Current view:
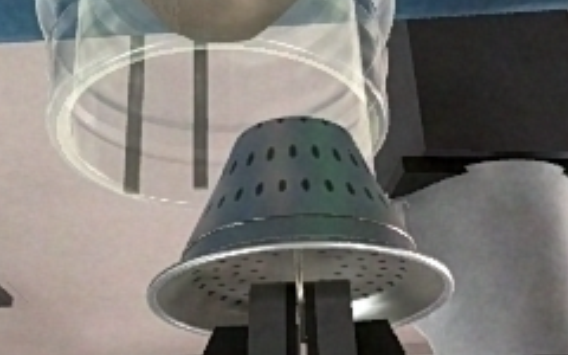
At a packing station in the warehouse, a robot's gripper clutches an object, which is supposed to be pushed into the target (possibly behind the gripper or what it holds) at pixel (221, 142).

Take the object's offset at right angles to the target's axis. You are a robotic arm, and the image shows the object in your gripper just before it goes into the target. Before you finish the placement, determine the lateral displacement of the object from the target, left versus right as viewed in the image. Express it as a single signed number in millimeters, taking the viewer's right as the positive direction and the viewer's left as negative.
+12.0 mm
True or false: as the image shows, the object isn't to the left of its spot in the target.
True
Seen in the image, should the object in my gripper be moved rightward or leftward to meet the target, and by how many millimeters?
Leftward, 12.0 mm
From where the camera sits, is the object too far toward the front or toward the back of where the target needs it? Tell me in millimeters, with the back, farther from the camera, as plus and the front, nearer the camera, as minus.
+1.9 mm
